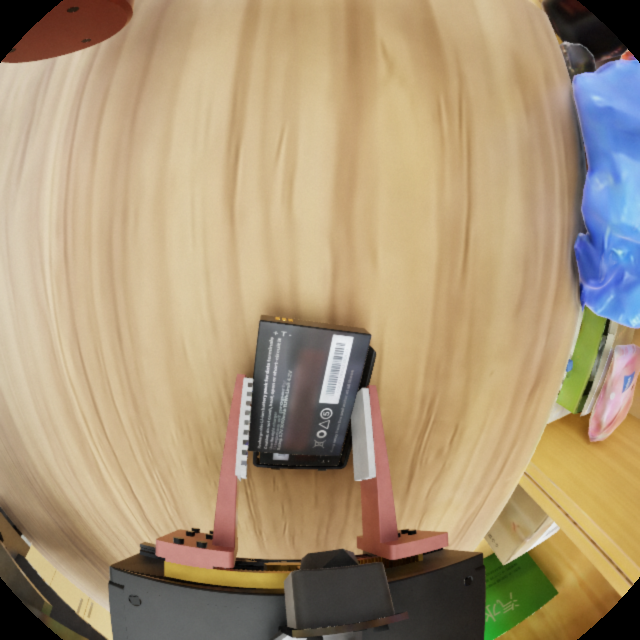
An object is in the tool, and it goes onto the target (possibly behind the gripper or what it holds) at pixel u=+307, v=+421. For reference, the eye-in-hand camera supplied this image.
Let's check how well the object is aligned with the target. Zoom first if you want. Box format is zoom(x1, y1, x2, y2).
zoom(160, 220, 490, 550)
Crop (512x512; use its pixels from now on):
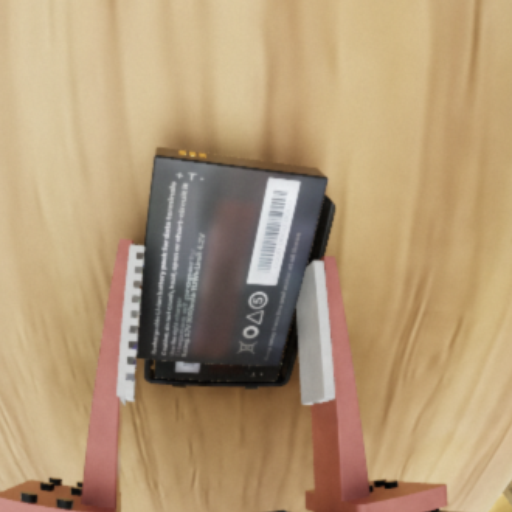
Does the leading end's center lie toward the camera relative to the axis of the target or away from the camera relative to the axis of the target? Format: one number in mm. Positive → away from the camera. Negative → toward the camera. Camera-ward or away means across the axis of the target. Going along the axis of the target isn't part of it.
-23.3
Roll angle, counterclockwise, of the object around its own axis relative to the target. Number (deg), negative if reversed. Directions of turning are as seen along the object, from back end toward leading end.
-1
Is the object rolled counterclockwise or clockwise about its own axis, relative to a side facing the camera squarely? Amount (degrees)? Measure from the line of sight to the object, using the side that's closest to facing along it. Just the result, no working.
clockwise, 19°
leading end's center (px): (221, 261)
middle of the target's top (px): (229, 312)
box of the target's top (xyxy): [152, 214, 318, 382]
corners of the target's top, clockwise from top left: (167, 214), (318, 227), (277, 382), (152, 379)
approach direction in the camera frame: [-0.17, -0.26, 0.95]
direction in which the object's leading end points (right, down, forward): [-0.16, -0.26, 0.95]
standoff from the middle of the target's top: 4.4 mm
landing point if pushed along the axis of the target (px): (219, 255)
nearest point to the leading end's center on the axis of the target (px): (231, 319)
